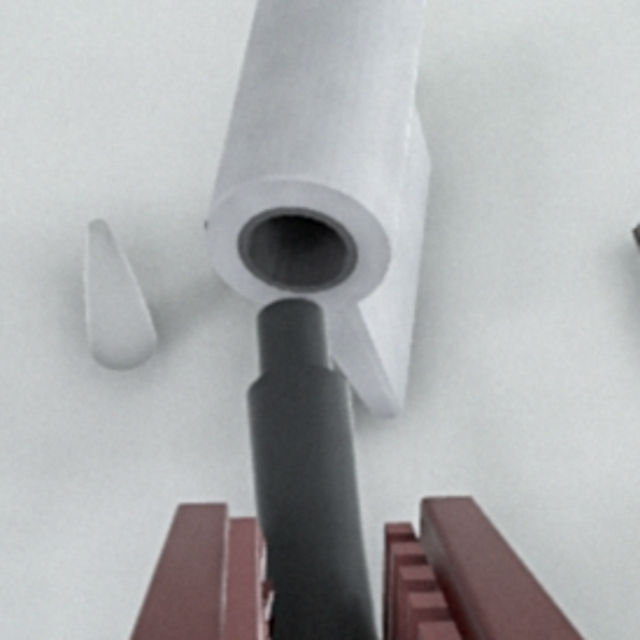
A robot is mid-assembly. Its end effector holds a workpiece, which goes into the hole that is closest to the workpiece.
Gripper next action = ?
Tilt the workpiece's tail end 12° to the left and 3° further from the camera, pivoting on its leading end. Move the workpiece 0.5 mm to the left. Then slide it straight in.
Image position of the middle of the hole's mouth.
(297, 252)
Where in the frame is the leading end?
(290, 321)
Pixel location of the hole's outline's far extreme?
(291, 286)
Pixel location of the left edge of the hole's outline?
(245, 243)
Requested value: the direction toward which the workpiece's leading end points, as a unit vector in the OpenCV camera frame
[-0.05, -0.89, 0.46]
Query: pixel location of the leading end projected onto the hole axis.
(285, 318)
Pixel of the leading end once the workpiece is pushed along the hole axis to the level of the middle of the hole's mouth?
(302, 255)
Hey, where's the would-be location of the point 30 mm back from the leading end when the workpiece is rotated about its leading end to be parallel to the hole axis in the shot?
(240, 604)
